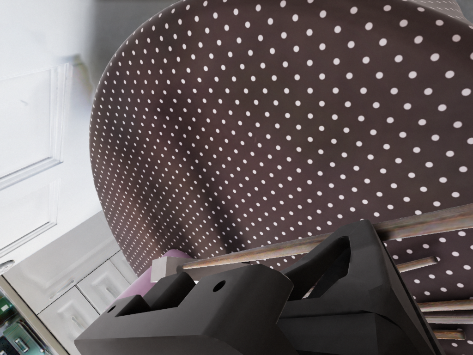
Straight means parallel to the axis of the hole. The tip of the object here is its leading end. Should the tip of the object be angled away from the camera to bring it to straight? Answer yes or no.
no
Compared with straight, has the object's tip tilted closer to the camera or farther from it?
Farther from the camera.
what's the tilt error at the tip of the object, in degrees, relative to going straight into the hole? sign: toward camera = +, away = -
-4.0°
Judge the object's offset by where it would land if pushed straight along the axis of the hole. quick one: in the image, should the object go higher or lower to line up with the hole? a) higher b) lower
b
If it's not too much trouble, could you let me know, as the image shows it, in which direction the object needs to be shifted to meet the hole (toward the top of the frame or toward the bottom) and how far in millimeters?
Toward the bottom of the frame, 2.4 mm
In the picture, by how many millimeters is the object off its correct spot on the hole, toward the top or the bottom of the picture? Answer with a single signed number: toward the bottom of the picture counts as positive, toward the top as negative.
-2.4 mm
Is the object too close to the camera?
No.
